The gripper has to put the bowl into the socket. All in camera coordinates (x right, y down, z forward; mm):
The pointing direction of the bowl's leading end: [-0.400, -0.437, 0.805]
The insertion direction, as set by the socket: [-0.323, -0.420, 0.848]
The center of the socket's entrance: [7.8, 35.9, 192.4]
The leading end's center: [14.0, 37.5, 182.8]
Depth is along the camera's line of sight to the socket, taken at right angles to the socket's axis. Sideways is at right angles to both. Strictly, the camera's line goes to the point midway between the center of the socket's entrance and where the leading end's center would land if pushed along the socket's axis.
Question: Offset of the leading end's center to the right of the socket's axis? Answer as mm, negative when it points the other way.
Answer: 4
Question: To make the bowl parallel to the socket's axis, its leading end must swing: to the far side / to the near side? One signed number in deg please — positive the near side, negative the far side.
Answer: -4
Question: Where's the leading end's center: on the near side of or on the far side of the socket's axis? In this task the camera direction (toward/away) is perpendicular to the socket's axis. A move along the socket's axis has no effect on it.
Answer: near side
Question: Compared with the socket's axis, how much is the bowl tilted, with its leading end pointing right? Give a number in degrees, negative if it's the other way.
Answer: -3
